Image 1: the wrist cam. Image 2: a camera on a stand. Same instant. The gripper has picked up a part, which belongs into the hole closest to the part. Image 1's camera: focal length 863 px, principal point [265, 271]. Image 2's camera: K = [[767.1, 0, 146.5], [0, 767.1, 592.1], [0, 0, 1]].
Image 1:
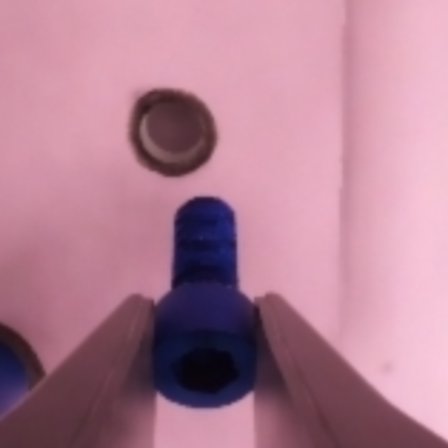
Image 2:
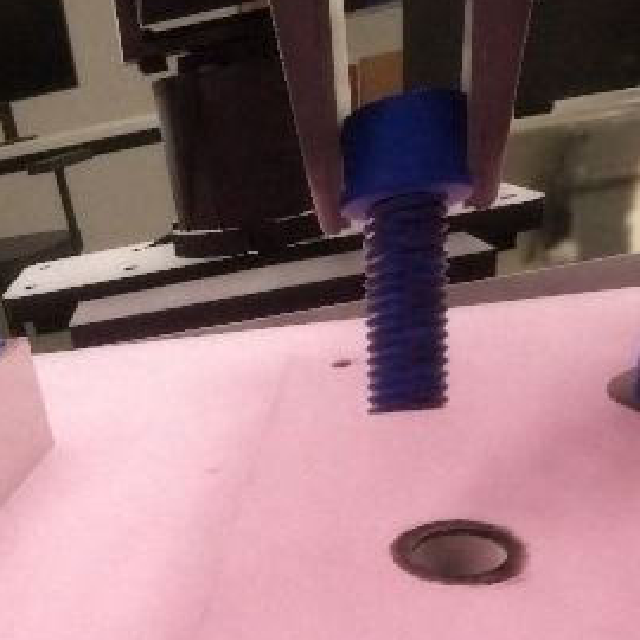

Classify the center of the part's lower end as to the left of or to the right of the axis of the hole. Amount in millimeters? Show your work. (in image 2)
Leading end at [407, 411], hole at [459, 550]
Gap along the axis ≈ 11.0 mm
Pushed straight in, it lands at [407, 505]
Its miss has a component of 52.7 px to the left
Scale that way ≈ 10.1 px/mm
Offset = 52.7 / 10.1 = 5.2 mm
So: left, 5.2 mm
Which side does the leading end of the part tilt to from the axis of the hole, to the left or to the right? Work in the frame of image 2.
right
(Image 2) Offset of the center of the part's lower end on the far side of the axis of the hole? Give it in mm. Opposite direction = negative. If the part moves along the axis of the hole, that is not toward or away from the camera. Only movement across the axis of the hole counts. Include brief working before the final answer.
Leading end at [407, 411], hole at [459, 550]
Gap along the axis ≈ 11.0 mm
Pushed straight in, it lands at [407, 505]
Its miss has a component of 46.0 px further from the camera
Scale that way ≈ 4.72 px/mm
Offset = 46.0 / 4.72 = 9.7 mm
So: 9.7
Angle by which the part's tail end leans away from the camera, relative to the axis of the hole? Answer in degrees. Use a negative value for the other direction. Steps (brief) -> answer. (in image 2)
If it were straight, the part would be seen about 68° from end-on
It's seen about 91° from end-on
Its tail end leans 91 - 68 = 23° further from the camera, so its leading end points nearer to the camera
So: 23
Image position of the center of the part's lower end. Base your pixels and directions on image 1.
[205, 218]
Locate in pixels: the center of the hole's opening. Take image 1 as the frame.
[171, 132]
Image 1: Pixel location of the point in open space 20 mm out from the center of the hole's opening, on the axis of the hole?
[161, 155]
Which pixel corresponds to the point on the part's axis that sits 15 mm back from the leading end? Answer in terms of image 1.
[204, 292]
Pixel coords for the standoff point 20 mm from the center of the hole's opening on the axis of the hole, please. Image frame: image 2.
[468, 350]
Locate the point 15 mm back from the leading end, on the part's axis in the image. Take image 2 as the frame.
[405, 258]
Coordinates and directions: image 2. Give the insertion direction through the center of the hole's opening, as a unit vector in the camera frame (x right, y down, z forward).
[0.18, 0.83, 0.54]
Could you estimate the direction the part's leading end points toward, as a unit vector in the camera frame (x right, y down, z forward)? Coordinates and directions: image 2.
[0.08, 0.98, 0.18]
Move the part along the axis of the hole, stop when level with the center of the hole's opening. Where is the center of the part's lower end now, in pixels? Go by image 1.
[206, 201]
